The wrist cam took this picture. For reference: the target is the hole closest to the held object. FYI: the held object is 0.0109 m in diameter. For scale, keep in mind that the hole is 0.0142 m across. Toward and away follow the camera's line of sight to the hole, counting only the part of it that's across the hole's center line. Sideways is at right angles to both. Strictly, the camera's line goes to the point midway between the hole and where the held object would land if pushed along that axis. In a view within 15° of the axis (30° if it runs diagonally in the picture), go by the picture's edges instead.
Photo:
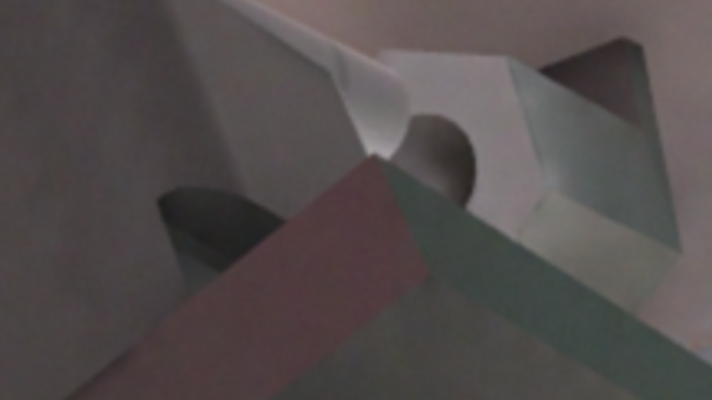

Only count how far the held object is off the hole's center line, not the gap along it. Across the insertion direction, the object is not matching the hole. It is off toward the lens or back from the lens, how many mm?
Toward the lens, 7.6 mm.

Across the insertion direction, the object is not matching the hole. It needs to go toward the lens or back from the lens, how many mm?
Back from the lens, 7.6 mm.

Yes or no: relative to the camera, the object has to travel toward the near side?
No

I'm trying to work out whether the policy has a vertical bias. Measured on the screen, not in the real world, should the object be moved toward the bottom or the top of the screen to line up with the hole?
Bottom

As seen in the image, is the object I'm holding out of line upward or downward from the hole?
upward

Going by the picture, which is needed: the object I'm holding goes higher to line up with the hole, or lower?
lower
